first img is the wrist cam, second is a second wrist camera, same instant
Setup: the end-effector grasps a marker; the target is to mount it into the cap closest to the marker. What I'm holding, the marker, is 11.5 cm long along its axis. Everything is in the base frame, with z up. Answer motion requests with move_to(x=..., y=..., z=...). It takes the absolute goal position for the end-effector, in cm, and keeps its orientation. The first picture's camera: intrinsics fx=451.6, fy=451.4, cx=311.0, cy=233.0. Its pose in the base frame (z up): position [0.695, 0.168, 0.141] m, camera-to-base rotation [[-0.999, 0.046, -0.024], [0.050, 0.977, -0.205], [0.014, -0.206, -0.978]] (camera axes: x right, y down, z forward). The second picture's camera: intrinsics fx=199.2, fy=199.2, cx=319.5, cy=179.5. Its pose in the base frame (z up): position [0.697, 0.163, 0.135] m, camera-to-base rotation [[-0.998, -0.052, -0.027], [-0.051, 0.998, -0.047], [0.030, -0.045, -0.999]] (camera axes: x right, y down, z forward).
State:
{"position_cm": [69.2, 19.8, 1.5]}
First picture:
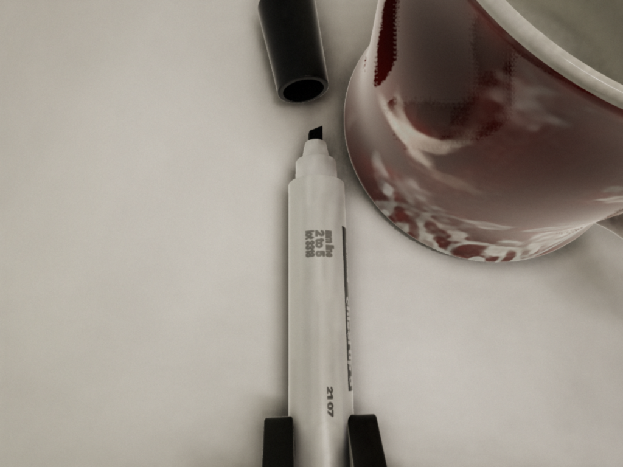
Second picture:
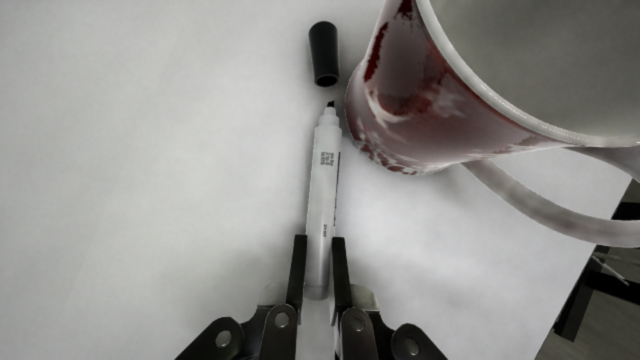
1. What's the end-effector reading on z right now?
1.5

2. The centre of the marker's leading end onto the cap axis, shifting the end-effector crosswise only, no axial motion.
move_to(x=69.4, y=19.8, z=1.3)

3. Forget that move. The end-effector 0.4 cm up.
move_to(x=69.2, y=19.8, z=1.9)
